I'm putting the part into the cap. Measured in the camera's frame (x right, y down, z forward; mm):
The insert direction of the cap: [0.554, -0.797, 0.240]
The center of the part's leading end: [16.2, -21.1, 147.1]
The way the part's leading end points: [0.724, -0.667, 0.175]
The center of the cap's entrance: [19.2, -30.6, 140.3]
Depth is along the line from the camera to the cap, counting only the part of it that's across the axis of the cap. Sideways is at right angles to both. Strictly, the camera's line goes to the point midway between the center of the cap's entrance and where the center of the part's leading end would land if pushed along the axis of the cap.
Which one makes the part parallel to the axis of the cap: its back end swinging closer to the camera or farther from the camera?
closer

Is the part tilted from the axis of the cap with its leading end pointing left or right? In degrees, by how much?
right, 12°

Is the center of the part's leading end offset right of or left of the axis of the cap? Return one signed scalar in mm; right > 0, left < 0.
+3.0

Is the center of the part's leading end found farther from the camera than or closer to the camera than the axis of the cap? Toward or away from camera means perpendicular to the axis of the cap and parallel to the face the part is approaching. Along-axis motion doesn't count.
farther
